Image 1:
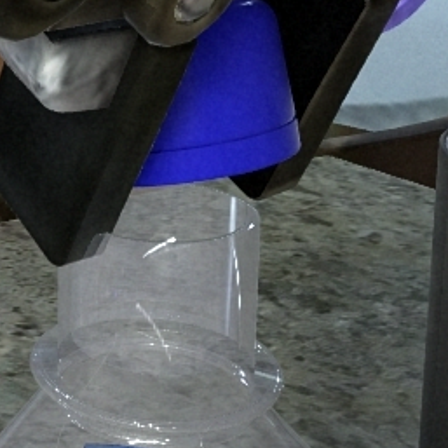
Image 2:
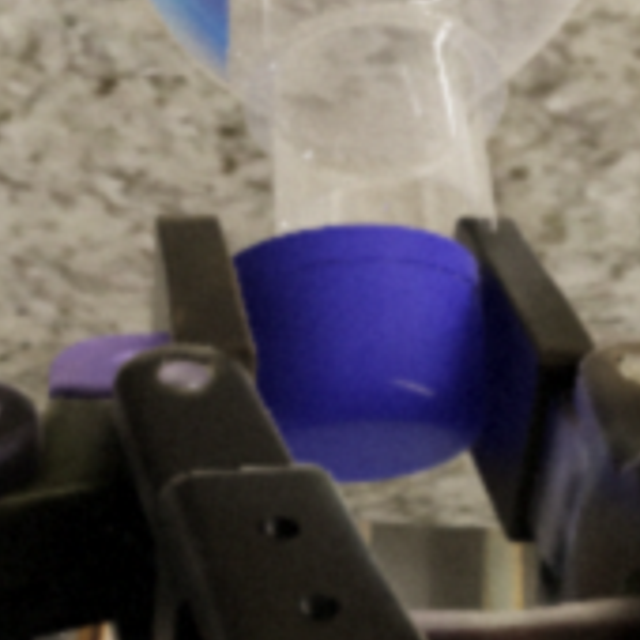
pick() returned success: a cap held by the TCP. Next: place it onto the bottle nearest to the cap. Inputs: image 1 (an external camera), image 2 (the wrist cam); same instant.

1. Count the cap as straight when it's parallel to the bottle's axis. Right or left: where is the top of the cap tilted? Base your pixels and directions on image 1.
left
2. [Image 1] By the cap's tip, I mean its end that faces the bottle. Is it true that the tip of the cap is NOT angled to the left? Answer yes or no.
yes
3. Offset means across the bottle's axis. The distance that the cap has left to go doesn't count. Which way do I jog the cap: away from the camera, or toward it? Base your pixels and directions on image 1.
toward
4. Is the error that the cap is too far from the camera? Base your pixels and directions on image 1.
Yes
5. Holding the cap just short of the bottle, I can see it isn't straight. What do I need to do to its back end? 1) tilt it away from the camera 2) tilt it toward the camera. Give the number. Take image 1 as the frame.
2
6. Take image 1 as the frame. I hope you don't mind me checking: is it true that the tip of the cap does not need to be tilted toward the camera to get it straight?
Yes
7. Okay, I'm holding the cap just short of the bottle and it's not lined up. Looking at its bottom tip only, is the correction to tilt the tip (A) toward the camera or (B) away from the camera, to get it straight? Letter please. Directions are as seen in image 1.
B
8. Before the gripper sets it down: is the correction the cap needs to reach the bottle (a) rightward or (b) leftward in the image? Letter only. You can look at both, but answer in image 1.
b
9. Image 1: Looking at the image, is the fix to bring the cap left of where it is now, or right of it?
The fix is to bring it left.
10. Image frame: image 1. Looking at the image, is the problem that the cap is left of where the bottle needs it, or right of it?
It's right of it.
